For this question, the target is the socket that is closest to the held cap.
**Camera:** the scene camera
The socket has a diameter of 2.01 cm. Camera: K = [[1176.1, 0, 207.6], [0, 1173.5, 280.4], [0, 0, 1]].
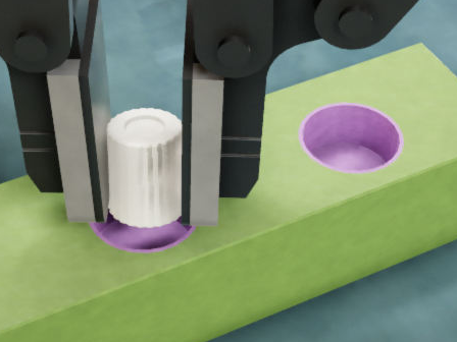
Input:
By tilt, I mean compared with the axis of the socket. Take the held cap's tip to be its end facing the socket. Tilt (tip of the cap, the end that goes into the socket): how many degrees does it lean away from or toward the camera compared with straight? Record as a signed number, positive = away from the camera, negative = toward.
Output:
-11°
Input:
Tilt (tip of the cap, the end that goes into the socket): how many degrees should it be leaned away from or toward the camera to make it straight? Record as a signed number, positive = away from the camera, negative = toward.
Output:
11°
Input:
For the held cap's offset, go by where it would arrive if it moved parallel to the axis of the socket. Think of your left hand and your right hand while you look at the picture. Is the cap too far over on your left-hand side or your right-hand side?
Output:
It's too far over on the right-hand side.
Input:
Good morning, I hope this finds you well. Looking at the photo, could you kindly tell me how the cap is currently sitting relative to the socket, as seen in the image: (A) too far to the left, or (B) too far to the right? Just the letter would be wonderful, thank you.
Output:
B
